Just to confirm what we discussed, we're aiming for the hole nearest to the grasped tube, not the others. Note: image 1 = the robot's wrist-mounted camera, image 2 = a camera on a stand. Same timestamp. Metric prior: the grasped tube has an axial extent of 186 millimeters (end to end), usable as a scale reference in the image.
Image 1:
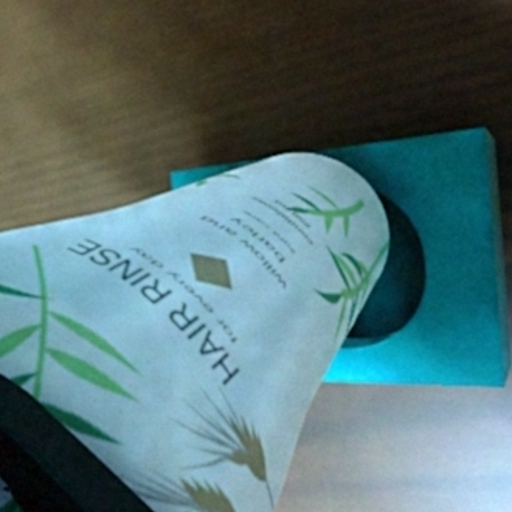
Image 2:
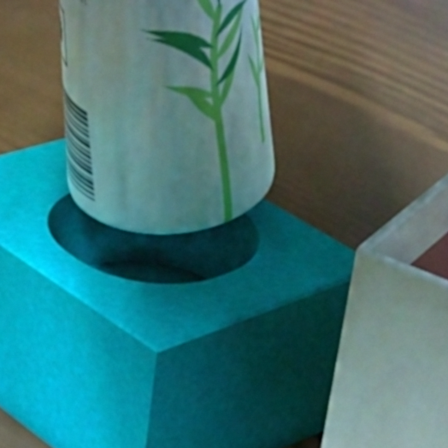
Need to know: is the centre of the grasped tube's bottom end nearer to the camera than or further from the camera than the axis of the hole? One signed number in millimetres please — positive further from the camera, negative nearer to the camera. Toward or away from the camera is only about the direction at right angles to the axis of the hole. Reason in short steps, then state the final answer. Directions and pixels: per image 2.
Image 2: leading end at x=171, y=179, hole at x=153, y=228
Image 1: leading end at x=300, y=234, hole at x=331, y=265
Let g be the gap along the axis, d the offset away from image 2's camera, and s the offset to the right in image 2
s ≈ 2.8 mm
In image 2 it looks 11.9 mm out along the axis: 0.89 g + 0.46 d = 11.9
In image 1 it looks -10.8 mm across the axis (down is positive): -0.8 d - 0.6 s = -10.8
Solving: g = 7.5 mm, d = 11.4 mm
Final answer: 11.4
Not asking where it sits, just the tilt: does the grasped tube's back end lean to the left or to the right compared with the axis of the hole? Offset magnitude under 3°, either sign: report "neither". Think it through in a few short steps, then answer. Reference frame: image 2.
Leading end at x=171, y=179
30 mm back along its center line: x=163, y=67
If it were straight, that would be at x=185, y=61
The difference has a component of 21.4 px to the left
At about 4.4 px/mm, that's 21.4 / 4.4 = 4.9 mm
Its back end leans asin(4.9 / 30) = 9° that way, so its leading end points to the right
Final answer: left
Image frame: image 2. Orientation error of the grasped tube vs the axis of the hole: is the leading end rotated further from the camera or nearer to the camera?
further
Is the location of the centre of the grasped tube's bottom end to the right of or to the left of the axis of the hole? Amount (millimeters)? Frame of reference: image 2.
right, 2.8 mm
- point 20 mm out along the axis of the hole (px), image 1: x=313, y=268
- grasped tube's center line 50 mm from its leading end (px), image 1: x=241, y=277
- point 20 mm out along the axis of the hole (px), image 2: x=162, y=150
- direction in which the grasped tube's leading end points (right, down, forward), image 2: [0.05, 0.80, 0.60]
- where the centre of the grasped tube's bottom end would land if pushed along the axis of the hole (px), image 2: x=168, y=207
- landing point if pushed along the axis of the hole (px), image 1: x=307, y=234
